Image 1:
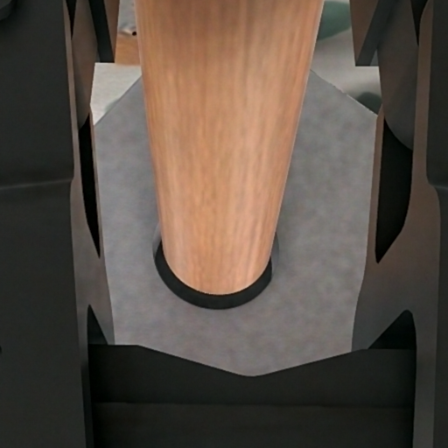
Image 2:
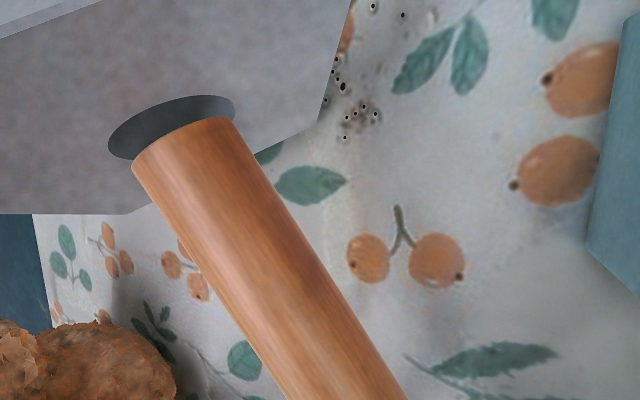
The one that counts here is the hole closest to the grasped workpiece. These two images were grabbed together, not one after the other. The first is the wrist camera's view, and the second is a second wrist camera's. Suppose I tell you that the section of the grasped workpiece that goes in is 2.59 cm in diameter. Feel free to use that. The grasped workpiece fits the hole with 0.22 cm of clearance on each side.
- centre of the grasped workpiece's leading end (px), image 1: (216, 243)
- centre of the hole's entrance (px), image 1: (215, 247)
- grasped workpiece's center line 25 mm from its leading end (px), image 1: (219, 194)
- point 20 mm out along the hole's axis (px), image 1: (219, 220)
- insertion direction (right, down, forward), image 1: [-0.02, 0.42, 0.91]
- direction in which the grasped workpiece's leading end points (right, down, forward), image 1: [0.00, 0.53, 0.85]
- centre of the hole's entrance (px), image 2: (178, 130)
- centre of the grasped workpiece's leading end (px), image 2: (184, 144)
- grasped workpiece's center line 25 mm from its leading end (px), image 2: (240, 229)
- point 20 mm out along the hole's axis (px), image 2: (215, 202)
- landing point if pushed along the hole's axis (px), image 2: (177, 130)
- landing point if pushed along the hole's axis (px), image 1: (216, 248)

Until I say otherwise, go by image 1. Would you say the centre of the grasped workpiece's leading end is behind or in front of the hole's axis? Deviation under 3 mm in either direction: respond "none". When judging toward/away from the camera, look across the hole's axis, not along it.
none

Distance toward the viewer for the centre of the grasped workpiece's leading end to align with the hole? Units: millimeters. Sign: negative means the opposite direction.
-0.2

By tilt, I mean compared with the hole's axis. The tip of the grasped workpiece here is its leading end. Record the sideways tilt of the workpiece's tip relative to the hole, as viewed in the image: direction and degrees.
Right, 2°

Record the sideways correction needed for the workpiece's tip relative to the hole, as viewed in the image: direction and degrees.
Left, 2°

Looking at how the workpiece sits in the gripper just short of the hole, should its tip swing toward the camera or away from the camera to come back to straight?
Its tip should swing 7° away from the camera.

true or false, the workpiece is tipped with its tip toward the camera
true
